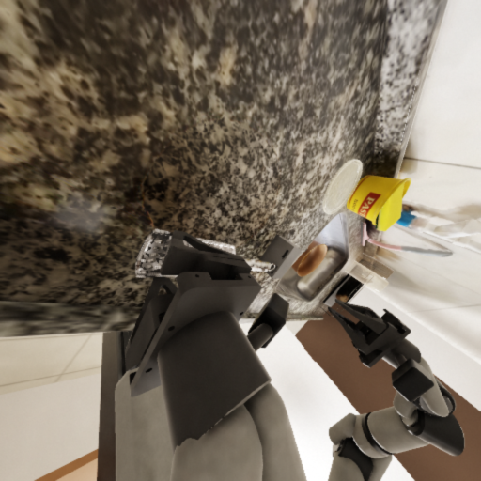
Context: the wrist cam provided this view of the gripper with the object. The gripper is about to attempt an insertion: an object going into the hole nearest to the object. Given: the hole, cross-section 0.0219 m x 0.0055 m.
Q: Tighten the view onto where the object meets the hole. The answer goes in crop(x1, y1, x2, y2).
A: crop(210, 230, 310, 330)
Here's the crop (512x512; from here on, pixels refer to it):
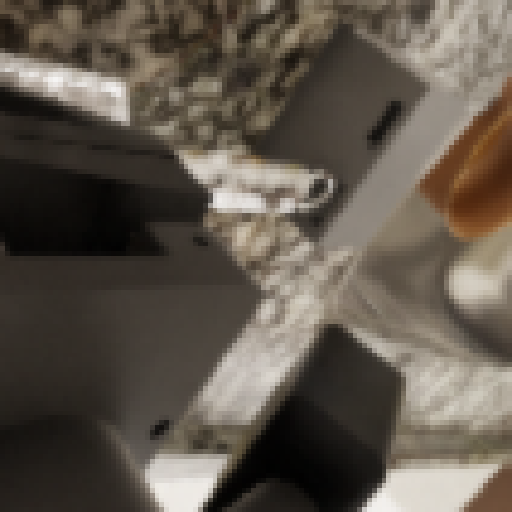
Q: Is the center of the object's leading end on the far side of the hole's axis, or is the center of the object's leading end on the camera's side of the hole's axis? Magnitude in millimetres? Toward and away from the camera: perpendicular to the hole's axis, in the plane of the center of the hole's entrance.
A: Unclear from this view: somewhere between 9.0 mm to the camera's side and 1.0 mm to the far side. I'd look again from closer, or from another side.
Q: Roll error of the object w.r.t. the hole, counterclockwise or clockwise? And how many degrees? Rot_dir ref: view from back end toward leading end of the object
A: Can't tell exactly from this view: probably between 5° clockwise and 23° counterclockwise. I'd look again from closer, or from another side.
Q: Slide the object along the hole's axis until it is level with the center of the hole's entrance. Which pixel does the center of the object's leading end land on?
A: [332, 192]
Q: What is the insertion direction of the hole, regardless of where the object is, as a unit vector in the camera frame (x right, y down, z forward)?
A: [0.68, 0.20, 0.71]
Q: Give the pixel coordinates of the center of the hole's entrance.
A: [327, 203]
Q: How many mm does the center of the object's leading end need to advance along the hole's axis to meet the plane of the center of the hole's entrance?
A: Unclear from this far: about 0 to 17 mm. A closer look would settle it.
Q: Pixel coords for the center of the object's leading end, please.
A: [330, 191]
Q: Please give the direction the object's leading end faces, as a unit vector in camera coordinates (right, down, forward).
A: [0.71, 0.18, 0.68]
